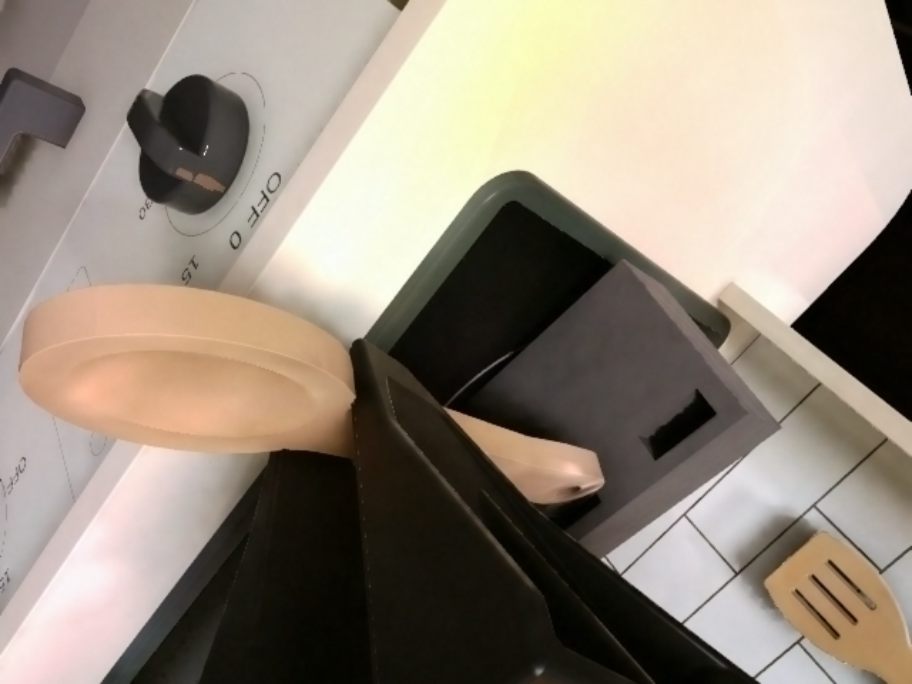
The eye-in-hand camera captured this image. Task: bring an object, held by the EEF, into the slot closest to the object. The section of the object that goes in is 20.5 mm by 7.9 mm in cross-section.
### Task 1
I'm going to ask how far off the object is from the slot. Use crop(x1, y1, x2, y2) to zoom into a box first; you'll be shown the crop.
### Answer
crop(460, 350, 700, 590)
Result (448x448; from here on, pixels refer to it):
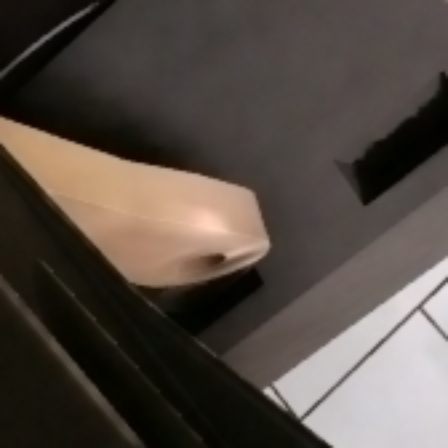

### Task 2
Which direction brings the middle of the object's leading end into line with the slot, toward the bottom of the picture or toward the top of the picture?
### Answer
Down

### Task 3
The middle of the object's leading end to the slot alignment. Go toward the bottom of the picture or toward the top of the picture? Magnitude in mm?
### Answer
Down, 8.1 mm

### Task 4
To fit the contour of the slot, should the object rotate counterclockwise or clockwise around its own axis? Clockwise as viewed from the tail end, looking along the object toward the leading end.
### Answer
Counterclockwise

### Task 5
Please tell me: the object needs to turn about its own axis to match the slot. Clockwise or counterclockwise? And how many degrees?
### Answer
Counterclockwise, 15°

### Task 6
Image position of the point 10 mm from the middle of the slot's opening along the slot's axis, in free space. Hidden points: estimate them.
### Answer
(167, 296)

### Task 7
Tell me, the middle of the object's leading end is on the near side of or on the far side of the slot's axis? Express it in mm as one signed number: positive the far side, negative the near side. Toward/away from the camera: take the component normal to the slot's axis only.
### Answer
-9.0

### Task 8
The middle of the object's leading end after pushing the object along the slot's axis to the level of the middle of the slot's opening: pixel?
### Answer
(251, 249)

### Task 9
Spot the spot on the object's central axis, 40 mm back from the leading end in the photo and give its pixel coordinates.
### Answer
(83, 205)

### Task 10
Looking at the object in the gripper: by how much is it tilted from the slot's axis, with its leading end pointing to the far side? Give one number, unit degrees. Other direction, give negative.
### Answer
1

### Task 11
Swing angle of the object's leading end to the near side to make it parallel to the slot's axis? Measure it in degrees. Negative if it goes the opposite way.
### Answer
1

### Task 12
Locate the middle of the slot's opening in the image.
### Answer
(199, 297)

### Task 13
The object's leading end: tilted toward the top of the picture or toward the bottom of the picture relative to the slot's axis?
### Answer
Down

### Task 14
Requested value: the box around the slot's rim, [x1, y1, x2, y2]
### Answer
[138, 235, 264, 359]

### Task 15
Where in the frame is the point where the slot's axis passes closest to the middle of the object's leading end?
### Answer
(173, 296)

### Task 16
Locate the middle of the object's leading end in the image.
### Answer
(226, 246)

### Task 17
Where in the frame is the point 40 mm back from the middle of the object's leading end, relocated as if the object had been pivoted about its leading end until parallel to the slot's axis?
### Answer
(77, 230)
